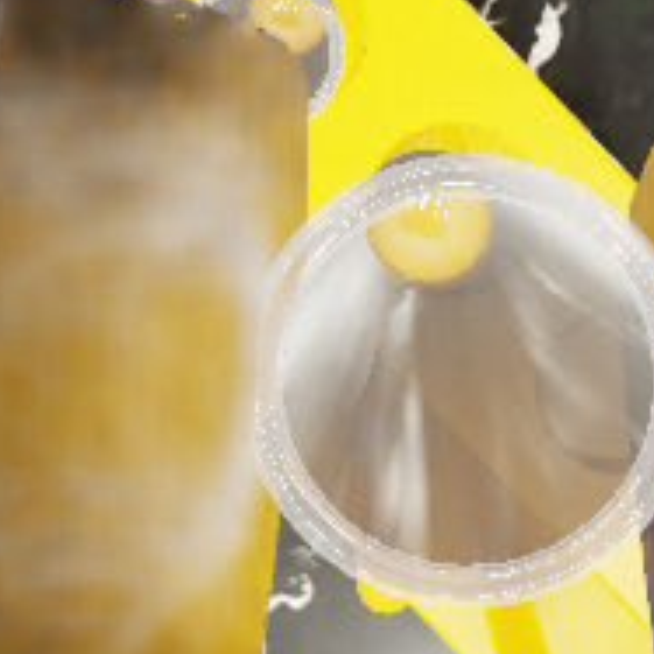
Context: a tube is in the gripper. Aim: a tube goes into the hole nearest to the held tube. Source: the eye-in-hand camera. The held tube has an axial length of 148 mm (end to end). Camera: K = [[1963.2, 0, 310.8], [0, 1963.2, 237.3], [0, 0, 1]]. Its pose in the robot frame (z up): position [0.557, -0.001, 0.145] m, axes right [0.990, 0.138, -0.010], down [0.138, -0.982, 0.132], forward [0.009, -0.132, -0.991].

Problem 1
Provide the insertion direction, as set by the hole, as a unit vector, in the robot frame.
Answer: [0.00, 0.00, -1.00]
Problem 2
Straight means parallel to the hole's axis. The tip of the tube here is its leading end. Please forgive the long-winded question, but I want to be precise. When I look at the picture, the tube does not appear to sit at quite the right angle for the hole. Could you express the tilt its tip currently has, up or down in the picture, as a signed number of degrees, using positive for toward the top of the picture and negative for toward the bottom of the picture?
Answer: -5°
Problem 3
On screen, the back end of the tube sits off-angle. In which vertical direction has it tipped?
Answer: Up
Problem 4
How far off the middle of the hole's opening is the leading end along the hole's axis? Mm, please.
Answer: Can't tell exactly from nearly end-on: probably 25 to 51 mm. A look from the side would settle it.
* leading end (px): (427, 218)
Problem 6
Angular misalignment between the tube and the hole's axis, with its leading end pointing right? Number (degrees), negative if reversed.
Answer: 2
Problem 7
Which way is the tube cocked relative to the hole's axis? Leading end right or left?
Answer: right
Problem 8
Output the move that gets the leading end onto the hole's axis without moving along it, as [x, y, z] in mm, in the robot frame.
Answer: [5.4, -2.4, 0.0]
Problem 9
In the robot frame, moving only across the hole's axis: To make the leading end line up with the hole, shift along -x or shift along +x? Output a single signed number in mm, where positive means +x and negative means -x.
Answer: 5.4
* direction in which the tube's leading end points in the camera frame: [0.05, -0.05, 1.00]
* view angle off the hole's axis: 8°
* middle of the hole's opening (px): (453, 209)
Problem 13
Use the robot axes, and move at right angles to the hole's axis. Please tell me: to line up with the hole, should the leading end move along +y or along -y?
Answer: -y
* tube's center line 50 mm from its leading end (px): (433, 240)
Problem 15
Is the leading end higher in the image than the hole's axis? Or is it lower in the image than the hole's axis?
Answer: higher
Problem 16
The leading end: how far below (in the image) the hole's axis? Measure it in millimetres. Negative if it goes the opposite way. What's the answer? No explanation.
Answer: -3.2
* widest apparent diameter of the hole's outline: 175 px
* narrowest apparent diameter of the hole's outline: 171 px
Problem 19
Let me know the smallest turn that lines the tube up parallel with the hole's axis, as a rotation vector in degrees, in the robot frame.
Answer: [5, 3, 0]
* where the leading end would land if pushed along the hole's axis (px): (414, 185)
